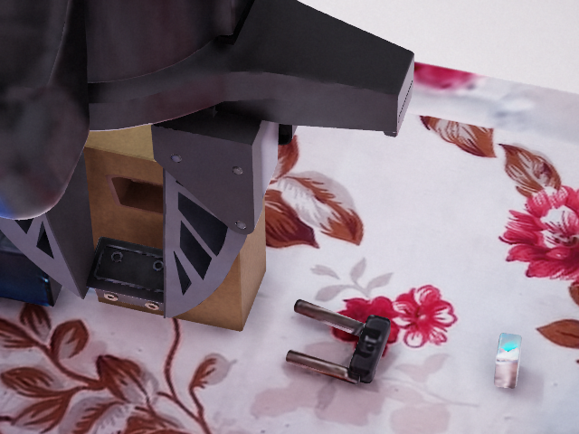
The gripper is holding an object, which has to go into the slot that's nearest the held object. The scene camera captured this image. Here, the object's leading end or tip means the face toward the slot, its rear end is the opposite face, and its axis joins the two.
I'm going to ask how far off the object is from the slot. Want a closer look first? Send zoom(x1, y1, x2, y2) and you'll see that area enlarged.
zoom(40, 160, 230, 350)
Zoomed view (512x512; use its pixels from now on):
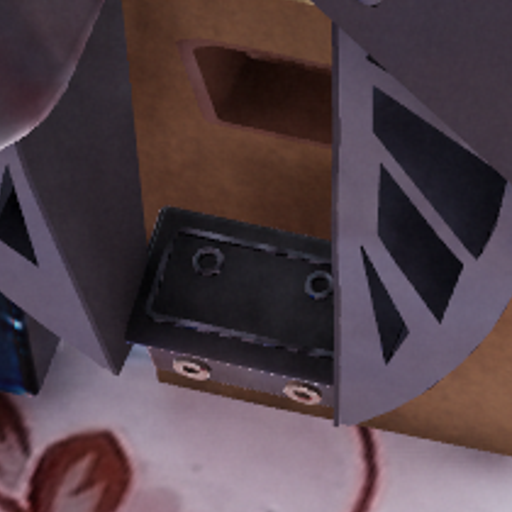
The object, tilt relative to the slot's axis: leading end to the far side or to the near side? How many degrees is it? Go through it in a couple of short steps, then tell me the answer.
Leading end at [287, 247]
10 mm back along its center line: [259, 334]
If it were straight, that would be at [255, 318]
The difference has a component of 15.9 px to the far side
At about 5.86 px/mm, that's 15.9 / 5.86 = 2.7 mm
Its rear end leans asin(2.7 / 10) = 16° that way, so its leading end points to the near side
=> near side, 16°
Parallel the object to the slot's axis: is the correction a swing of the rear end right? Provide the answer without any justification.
no
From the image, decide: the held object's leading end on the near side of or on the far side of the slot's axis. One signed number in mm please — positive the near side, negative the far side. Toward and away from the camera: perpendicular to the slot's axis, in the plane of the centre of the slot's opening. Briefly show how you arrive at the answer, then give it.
Leading end at [287, 247], slot at [318, 105]
Gap along the axis ≈ 10.1 mm
Pushed straight in, it lands at [319, 177]
Its miss has a component of 65.7 px to the far side
Scale that way ≈ 6.04 px/mm
Offset = 65.7 / 6.04 = 10.9 mm
=> -10.9
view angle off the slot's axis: 51°
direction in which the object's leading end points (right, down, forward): [0.26, -0.88, 0.40]
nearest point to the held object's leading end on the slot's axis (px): [286, 175]
